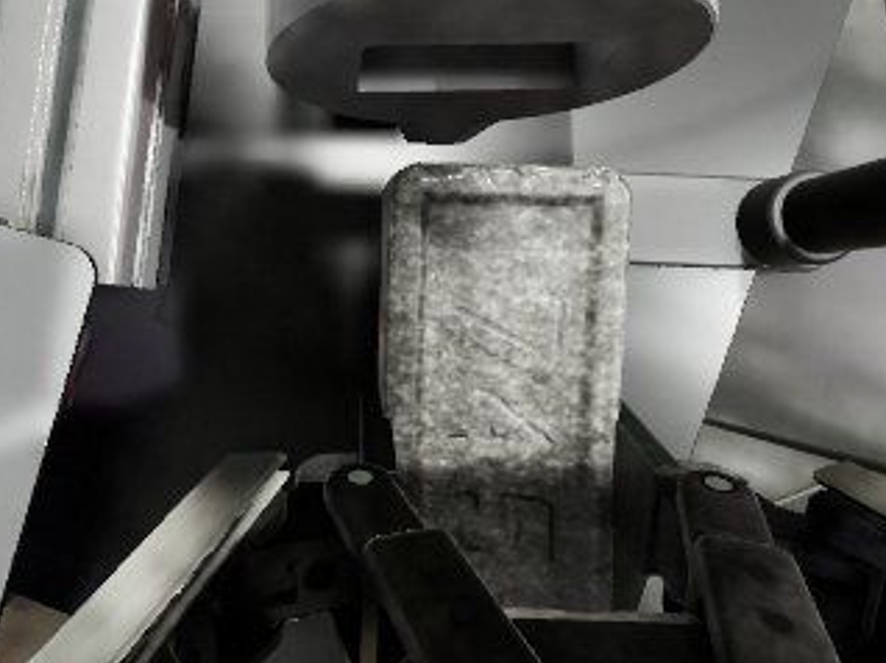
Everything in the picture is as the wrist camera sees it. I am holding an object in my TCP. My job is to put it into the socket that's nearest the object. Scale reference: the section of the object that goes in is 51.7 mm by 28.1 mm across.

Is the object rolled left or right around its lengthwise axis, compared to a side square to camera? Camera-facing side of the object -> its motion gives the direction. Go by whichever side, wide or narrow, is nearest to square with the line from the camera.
Right

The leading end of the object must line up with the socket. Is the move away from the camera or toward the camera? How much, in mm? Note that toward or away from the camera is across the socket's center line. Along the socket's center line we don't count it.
Toward, 6 mm

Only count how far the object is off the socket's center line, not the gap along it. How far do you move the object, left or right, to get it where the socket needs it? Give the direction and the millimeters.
4 mm left

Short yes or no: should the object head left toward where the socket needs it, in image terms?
Yes

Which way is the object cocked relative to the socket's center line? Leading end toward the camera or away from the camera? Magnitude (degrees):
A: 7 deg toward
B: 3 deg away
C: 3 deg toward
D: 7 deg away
A

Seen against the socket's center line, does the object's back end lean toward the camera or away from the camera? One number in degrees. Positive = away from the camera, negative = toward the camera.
7

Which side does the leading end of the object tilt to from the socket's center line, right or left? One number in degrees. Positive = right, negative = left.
3
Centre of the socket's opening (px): (478, 69)
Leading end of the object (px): (498, 162)
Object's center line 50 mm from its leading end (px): (491, 382)
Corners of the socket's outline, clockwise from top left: (359, 45), (624, 41), (576, 88), (356, 91)
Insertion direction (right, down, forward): [-0.02, -1.00, 0.07]
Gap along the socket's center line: 20 mm
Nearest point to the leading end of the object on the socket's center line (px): (480, 158)
